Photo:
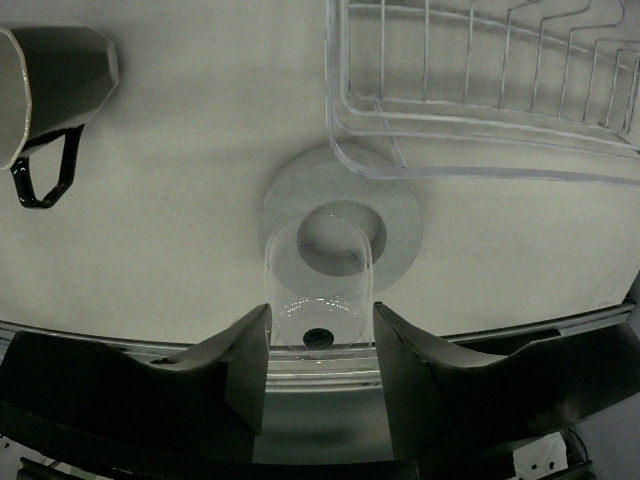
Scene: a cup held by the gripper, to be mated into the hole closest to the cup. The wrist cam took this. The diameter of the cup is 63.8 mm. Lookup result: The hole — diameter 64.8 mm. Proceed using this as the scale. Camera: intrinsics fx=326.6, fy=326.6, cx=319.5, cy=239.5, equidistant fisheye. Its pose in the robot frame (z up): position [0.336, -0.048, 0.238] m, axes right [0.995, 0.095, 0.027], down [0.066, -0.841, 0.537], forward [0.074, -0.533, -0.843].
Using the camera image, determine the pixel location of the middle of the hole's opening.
(342, 241)
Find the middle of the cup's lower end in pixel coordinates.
(318, 258)
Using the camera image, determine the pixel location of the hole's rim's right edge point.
(387, 236)
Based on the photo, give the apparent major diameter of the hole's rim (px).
91
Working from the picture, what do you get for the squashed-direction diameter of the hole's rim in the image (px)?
76
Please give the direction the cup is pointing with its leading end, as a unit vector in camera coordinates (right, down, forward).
[-0.01, -0.48, 0.88]
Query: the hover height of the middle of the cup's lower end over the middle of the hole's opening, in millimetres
36
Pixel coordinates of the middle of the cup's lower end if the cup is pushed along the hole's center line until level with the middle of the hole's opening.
(317, 228)
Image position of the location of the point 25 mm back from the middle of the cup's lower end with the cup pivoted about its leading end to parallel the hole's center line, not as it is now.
(319, 285)
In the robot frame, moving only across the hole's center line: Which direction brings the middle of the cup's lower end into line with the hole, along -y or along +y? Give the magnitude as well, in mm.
9 mm -y
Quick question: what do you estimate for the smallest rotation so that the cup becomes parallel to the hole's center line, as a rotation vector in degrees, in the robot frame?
[4, 1, 0]
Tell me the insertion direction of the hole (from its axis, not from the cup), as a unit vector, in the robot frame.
[0.00, 0.00, -1.00]
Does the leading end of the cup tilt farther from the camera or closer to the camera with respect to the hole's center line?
Farther
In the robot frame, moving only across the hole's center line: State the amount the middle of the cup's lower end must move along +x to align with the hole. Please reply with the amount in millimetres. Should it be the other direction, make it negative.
19
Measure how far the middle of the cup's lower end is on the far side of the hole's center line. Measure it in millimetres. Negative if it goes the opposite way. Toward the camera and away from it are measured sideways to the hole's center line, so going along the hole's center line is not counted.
-13
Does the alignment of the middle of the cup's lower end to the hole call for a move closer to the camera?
No
